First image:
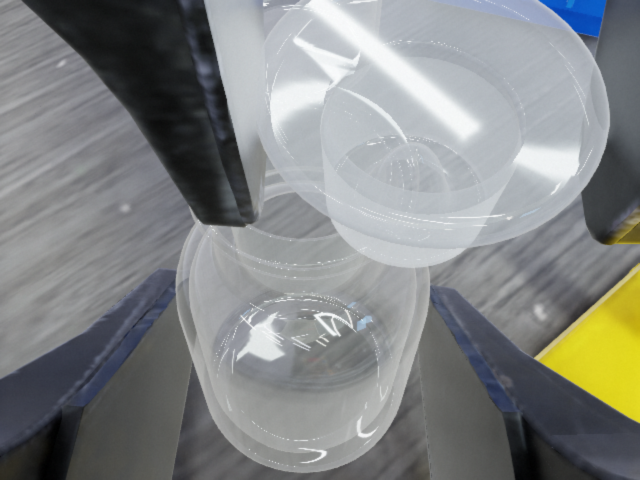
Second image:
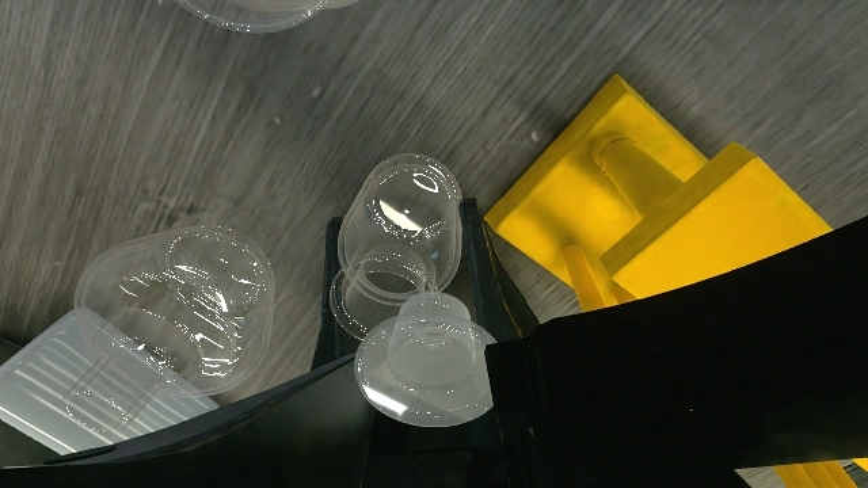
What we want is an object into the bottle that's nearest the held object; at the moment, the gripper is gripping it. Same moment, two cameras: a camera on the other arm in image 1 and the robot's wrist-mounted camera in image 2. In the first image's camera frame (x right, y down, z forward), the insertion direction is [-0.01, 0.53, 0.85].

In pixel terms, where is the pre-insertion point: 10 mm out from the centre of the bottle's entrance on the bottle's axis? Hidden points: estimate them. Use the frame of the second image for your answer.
[377, 328]

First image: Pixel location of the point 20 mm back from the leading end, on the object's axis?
[428, 95]

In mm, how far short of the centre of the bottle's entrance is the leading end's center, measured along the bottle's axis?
1.7 mm

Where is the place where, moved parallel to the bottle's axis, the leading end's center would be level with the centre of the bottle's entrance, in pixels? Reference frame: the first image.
[404, 204]

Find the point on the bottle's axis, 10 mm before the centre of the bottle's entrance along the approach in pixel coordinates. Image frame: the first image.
[301, 117]

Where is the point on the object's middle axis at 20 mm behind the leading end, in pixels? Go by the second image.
[430, 372]

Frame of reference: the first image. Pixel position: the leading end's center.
[405, 197]

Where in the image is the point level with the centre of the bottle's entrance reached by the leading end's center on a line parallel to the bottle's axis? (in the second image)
[434, 316]

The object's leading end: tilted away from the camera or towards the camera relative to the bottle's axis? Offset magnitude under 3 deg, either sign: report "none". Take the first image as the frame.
none

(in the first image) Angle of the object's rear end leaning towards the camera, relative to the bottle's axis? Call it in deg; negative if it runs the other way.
+1

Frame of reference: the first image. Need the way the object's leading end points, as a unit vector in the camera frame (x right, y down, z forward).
[-0.02, 0.51, 0.86]

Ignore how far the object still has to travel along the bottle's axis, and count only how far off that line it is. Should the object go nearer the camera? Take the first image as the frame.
No

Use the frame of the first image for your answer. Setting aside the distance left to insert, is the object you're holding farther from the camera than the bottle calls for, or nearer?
Nearer

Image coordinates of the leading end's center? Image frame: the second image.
[434, 320]

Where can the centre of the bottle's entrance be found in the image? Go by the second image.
[383, 306]

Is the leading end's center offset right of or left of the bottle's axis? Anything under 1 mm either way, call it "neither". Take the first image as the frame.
Right

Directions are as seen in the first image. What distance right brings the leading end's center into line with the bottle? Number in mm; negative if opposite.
-14.5

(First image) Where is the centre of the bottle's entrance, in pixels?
[301, 165]
